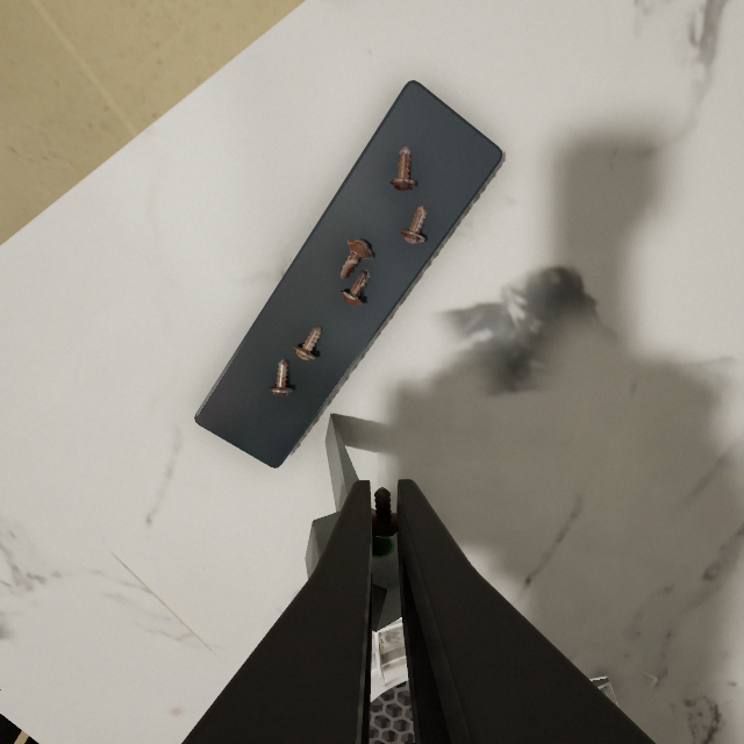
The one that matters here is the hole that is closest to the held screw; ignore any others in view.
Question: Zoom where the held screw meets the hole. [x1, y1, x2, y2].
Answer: [200, 410, 440, 650]
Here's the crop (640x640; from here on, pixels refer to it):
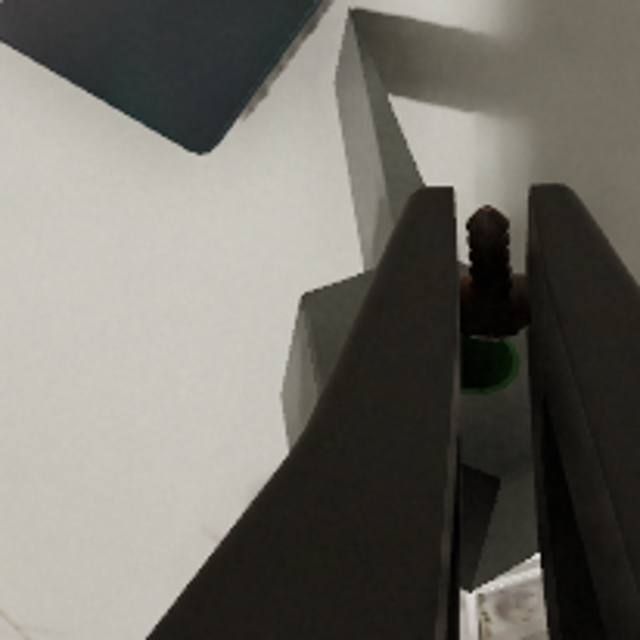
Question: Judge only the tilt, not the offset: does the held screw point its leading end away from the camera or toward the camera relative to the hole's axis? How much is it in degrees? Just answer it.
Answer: Away, 10°
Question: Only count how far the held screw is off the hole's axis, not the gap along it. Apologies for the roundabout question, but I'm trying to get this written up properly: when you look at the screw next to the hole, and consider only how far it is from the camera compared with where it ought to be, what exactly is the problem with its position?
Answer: It's too close to the camera
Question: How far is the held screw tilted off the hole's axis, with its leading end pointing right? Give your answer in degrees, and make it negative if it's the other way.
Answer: 13
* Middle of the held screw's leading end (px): (492, 320)
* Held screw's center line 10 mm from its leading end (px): (486, 218)
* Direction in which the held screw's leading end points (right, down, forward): [0.05, 0.89, 0.46]
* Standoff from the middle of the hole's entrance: 10.5 mm
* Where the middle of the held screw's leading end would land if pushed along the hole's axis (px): (464, 428)
